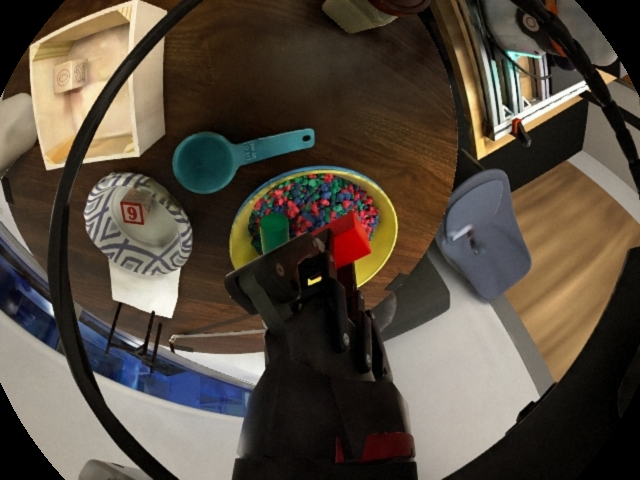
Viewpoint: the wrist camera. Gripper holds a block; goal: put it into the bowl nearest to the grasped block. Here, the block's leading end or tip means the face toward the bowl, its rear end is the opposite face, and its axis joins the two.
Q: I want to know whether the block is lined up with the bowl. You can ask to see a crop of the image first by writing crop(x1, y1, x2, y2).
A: crop(160, 0, 530, 370)
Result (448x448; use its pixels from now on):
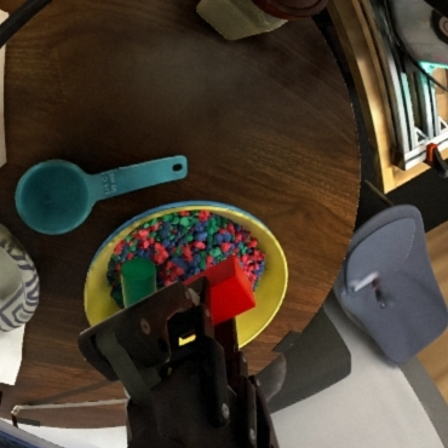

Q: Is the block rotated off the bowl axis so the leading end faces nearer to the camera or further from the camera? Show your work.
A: If it were straight, the block would be seen about 43° from end-on
It's seen about 33° from end-on
Its rear end leans 43 - 33 = 10° nearer to the camera, so its leading end points further from the camera
Answer: further

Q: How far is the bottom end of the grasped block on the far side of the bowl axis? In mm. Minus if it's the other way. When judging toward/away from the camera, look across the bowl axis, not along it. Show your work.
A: Leading end at (207, 287), bowl at (190, 303)
Gap along the axis ≈ 13.6 mm
Pushed straight in, it lands at (204, 276)
Its miss has a component of 21.6 px nearer to the camera
Scale that way ≈ 0.91 px/mm
Offset = 21.6 / 0.91 = 23.7 mm
Answer: -23.7

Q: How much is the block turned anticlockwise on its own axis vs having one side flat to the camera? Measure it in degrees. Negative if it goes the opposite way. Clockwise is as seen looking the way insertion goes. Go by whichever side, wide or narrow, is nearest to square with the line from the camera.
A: 33

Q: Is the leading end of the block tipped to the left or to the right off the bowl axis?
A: right

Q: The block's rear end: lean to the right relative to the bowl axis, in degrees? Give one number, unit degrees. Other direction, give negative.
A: -11

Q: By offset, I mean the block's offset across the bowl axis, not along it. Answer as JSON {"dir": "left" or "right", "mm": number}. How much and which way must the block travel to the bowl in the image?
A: {"dir": "left", "mm": 16.5}

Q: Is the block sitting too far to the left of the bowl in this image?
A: No

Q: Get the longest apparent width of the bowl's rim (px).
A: 199 px

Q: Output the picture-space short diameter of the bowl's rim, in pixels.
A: 148 px

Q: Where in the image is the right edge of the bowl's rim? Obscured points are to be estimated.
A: (285, 274)

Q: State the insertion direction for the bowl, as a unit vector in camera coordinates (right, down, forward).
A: [-0.18, -0.65, 0.74]

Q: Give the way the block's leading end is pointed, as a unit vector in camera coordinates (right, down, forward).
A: [0.05, -0.56, 0.83]

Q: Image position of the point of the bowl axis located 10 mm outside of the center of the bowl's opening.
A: (192, 311)
